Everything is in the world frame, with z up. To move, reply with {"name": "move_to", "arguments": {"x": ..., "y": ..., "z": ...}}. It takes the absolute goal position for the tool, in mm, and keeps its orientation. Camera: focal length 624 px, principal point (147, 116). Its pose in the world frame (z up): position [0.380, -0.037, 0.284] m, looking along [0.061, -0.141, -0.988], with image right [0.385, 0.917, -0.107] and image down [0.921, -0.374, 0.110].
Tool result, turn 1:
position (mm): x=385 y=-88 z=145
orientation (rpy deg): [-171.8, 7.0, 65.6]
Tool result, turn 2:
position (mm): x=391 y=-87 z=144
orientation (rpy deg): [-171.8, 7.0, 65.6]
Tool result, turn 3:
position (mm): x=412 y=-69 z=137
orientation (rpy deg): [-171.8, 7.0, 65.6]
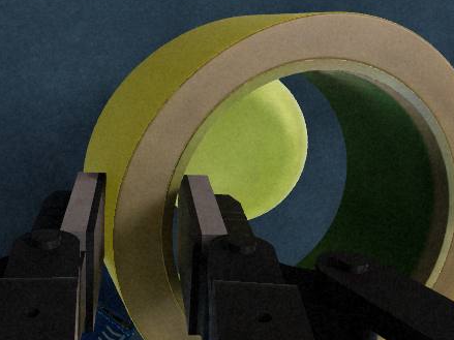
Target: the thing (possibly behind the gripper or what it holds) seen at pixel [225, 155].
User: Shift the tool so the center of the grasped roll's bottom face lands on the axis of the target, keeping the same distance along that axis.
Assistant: {"name": "move_to", "arguments": {"x": 407, "y": -73, "z": 137}}
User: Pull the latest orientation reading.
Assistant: [-171.8, 7.0, 65.6]
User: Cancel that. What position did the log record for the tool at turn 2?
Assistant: x=391 y=-87 z=144
